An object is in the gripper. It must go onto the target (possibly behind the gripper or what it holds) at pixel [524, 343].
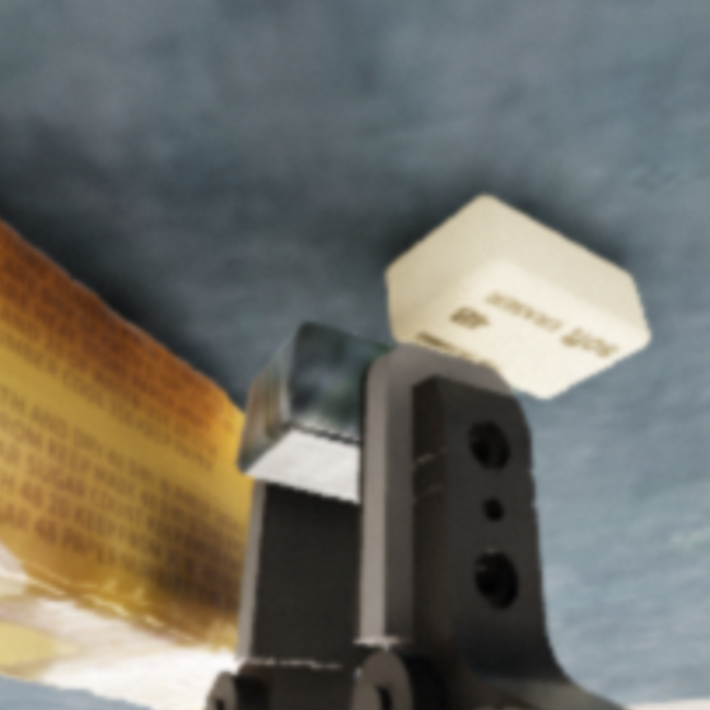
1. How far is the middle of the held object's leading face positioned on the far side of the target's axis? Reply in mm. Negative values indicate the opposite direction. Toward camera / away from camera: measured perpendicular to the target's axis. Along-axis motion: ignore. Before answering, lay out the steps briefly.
Leading end at (378, 379), target at (524, 343)
Gap along the axis ≈ 8.3 mm
Pushed straight on, it lands at (375, 335)
Its miss has a component of 25.5 px toward the camera
Scale that way ≈ 3.15 px/mm
Offset = 25.5 / 3.15 = 8.1 mm
=> -8.1
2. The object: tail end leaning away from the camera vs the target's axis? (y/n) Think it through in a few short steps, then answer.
Leading end at (378, 379)
10 mm back along its center line: (372, 438)
If it were straight, that would be at (382, 436)
The difference has a component of 1.6 px away from the camera
At about 2.98 px/mm, that's 1.6 / 2.98 = 0.5 mm
Its tail end leans asin(0.5 / 10) = 3° that way, so its leading end points toward the camera
=> yes
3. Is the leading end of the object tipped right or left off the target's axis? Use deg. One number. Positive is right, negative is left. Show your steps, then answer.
Leading end at (378, 379)
10 mm back along its center line: (372, 438)
If it were straight, that would be at (382, 436)
The difference has a component of 10.7 px left
At about 6.47 px/mm, that's 10.7 / 6.47 = 1.7 mm
Its tail end leans asin(1.7 / 10) = 10° that way, so its leading end points right
=> 10
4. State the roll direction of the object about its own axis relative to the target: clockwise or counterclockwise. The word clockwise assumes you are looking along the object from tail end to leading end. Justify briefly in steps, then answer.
Across its leading end, its midline runs from (274, 349) to (475, 407)
Matched to the target, that would run from (288, 338) to (458, 415)
So it's rolled about 15° counterclockwise
=> counterclockwise
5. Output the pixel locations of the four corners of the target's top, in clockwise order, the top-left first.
(388, 341), (497, 265), (655, 345), (545, 403)
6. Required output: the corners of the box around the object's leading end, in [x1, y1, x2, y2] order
[249, 312, 519, 432]
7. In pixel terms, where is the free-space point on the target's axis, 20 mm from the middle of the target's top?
(545, 451)
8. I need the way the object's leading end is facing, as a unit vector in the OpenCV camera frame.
[0.11, -0.83, 0.55]
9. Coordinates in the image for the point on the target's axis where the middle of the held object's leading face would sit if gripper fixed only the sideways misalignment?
(532, 385)
